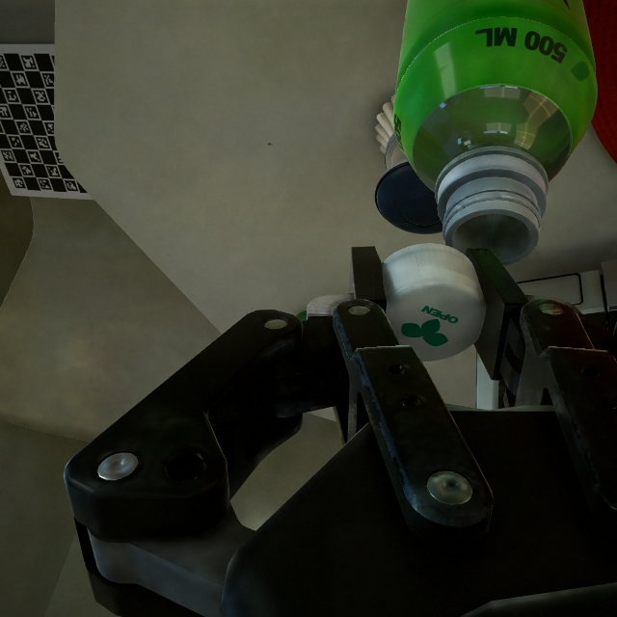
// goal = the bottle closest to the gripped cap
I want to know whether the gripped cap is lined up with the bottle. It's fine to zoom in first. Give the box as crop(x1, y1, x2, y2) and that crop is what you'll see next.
crop(290, 120, 610, 440)
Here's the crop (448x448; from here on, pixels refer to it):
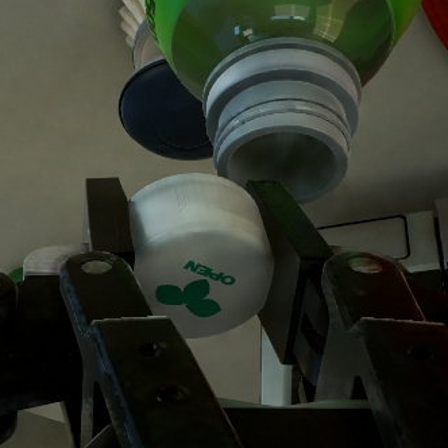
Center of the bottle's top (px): (280, 169)
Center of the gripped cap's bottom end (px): (185, 230)
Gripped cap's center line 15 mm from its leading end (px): (195, 280)
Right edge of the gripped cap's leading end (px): (259, 222)
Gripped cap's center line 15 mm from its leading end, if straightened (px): (180, 292)
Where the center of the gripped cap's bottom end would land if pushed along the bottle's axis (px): (188, 182)
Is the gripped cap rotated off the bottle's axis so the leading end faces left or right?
Left
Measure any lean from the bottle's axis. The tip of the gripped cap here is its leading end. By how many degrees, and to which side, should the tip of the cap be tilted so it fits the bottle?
11° to the right
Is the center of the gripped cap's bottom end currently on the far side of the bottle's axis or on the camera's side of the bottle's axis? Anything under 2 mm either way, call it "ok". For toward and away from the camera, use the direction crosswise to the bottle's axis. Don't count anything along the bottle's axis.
Far side
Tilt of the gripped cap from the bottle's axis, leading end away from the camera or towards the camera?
Away
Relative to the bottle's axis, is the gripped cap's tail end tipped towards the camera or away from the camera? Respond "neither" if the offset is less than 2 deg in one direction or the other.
Towards
